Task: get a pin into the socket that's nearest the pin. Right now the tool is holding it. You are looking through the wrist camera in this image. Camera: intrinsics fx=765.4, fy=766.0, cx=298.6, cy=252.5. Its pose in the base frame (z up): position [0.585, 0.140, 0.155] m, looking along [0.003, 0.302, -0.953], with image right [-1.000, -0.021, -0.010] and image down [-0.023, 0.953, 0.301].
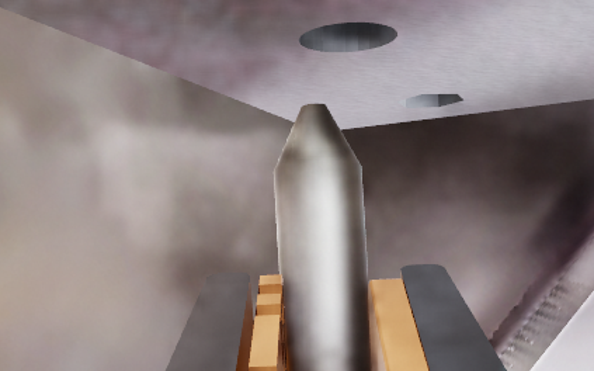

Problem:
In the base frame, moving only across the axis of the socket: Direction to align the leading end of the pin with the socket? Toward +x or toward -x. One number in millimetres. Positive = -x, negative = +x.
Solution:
+3.4
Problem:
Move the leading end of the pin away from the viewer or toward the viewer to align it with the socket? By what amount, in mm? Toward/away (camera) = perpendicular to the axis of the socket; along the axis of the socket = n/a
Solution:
Toward, 2.2 mm
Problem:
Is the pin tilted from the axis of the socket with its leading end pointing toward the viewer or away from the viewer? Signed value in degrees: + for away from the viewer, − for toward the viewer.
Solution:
+1
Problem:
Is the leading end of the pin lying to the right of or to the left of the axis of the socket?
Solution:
Left
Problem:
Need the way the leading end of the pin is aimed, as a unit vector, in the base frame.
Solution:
[0.08, -0.94, -0.33]
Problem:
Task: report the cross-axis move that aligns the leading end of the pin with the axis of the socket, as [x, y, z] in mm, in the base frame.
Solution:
[-3.4, -1.0, 2.2]
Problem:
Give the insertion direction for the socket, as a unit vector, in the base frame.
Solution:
[0.07, -0.94, -0.32]
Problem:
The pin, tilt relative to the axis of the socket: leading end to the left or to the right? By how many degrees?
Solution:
Left, 1°
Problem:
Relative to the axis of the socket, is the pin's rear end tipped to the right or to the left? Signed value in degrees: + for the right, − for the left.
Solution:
+1
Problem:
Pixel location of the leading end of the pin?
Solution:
[313, 106]
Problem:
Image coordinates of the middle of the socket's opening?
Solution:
[348, 38]
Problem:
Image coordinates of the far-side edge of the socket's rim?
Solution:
[347, 52]
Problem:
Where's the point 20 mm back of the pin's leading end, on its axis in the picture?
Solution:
[326, 315]
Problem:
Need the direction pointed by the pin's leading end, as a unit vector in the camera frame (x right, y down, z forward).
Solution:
[-0.06, -1.00, 0.03]
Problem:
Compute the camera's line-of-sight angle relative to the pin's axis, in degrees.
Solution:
77°
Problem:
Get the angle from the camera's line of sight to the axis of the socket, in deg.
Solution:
73°
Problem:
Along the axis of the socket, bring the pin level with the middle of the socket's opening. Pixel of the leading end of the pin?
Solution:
[311, 47]
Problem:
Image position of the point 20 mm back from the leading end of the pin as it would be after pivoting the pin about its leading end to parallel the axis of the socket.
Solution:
[323, 315]
